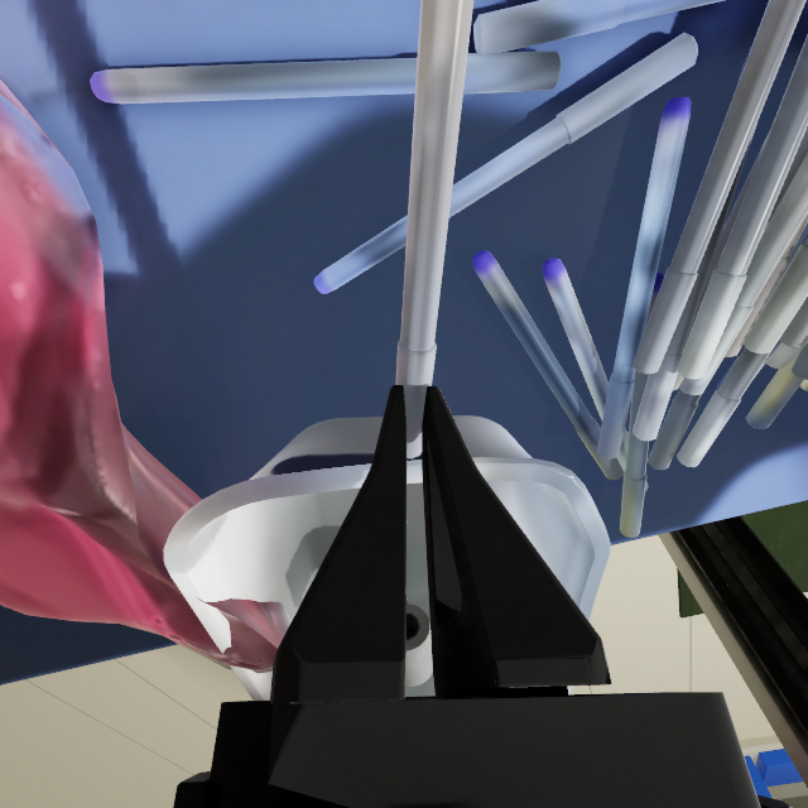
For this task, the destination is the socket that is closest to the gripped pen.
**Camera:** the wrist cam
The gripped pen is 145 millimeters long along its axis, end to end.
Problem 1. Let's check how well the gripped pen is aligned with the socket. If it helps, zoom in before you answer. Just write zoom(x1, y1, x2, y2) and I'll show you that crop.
zoom(200, 330, 590, 720)
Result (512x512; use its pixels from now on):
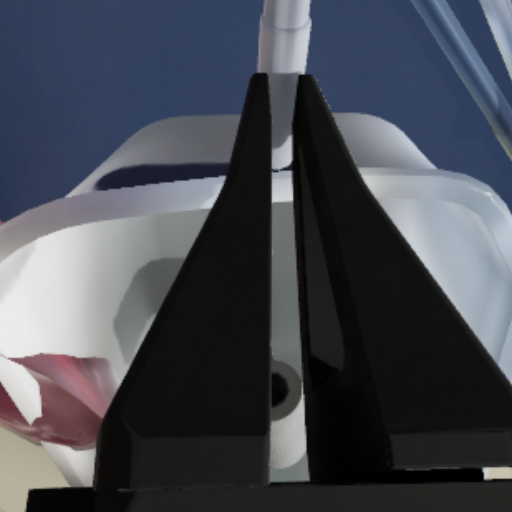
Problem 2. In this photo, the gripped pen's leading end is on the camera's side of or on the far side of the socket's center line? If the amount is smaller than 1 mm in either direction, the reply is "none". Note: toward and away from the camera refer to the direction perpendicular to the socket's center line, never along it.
camera's side
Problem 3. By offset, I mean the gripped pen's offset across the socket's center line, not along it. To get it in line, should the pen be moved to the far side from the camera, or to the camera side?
To the far side from the camera, 3 mm.
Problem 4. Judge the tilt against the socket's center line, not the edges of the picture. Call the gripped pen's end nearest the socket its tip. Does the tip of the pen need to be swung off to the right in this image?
Yes.
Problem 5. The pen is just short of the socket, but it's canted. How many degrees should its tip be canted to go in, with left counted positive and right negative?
-8.1°
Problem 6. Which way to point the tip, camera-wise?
Toward the camera.
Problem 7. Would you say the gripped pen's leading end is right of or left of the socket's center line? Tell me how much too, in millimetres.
right, 11 mm
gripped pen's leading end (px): [273, 158]
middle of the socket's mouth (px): [270, 389]
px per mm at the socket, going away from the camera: 2.7
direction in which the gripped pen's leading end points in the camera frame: [-0.05, 0.76, 0.65]
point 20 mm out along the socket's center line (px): [264, 357]
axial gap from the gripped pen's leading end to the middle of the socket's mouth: 109 mm
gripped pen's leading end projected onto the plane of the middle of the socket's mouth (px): [303, 392]
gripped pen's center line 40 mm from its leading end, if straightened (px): [255, 17]
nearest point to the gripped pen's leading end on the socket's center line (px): [228, 158]
